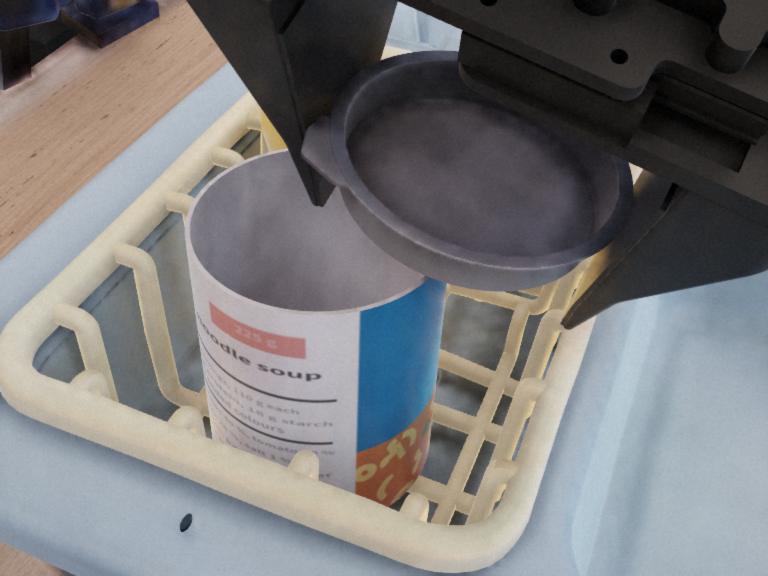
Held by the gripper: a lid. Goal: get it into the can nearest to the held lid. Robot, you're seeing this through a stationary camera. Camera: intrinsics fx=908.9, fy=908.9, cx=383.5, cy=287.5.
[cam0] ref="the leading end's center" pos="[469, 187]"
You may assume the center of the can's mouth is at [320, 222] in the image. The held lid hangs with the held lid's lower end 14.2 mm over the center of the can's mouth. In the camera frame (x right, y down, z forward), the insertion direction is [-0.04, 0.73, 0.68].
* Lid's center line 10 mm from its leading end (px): [481, 154]
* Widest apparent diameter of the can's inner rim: 259 px
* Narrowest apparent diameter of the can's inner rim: 163 px
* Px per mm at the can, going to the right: 4.3
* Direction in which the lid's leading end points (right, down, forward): [-0.20, 0.63, 0.75]
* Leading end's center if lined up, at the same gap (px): [319, 172]
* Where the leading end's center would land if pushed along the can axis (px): [462, 236]
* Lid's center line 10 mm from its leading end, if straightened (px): [474, 149]
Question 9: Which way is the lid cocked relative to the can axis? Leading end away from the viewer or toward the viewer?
Away
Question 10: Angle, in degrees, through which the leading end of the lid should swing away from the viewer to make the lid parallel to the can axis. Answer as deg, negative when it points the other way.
-6.6
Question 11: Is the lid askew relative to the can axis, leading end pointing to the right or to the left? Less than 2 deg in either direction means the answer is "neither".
Left
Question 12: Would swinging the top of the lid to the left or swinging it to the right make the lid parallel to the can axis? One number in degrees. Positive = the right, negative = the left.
-9.2
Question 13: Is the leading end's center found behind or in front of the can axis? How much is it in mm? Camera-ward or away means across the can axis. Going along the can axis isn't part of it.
In front, 2 mm
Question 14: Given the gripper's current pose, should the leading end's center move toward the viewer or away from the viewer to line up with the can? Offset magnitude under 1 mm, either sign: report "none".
Away
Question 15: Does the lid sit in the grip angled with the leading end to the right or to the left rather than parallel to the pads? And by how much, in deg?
Left, 0.4 deg
